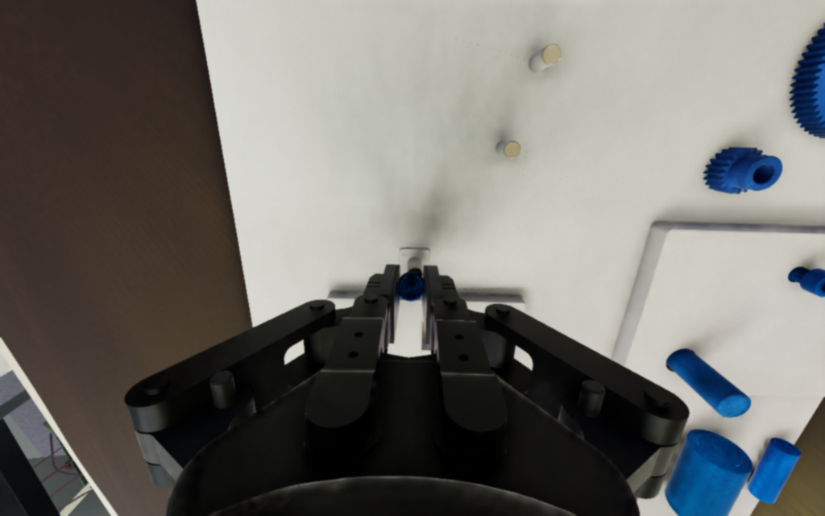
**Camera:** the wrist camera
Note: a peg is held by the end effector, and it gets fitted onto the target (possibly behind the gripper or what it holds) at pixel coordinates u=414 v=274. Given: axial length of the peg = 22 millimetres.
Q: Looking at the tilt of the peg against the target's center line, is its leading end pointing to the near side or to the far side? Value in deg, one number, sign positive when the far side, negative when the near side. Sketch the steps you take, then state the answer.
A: Leading end at (411,284)
20 mm back along its center line: (410,288)
If it were straight, that would be at (411,303)
The difference has a component of 14.0 px to the near side
At about 1.91 px/mm, that's 14.0 / 1.91 = 7.3 mm
Its rear end leans asin(7.3 / 20) = 21° that way, so its leading end points to the far side
So: 21

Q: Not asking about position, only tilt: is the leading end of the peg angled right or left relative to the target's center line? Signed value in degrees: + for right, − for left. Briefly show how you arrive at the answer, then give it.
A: Leading end at (411,284)
20 mm back along its center line: (410,288)
If it were straight, that would be at (411,303)
The difference has a component of 0.3 px left
At about 2.15 px/mm, that's 0.3 / 2.15 = 0.1 mm
Its rear end leans asin(0.1 / 20) = 0° that way
So: 0

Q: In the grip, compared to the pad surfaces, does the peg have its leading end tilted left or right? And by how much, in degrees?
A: right, 1°

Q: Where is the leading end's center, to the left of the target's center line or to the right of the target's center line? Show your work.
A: Leading end at (411,284), target at (414,274)
Gap along the axis ≈ 3.3 mm
Pushed straight on, it lands at (411,282)
Its miss has a component of 3.3 px left
Scale that way ≈ 1.88 px/mm
Offset = 3.3 / 1.88 = 1.8 mm
So: left

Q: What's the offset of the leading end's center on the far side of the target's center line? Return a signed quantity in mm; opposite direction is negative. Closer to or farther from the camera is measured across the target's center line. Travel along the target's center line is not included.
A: 4.4

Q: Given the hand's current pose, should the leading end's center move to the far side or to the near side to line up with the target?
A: near side
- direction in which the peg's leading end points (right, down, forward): [0.01, 0.01, 1.00]
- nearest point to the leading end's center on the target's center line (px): (414,277)
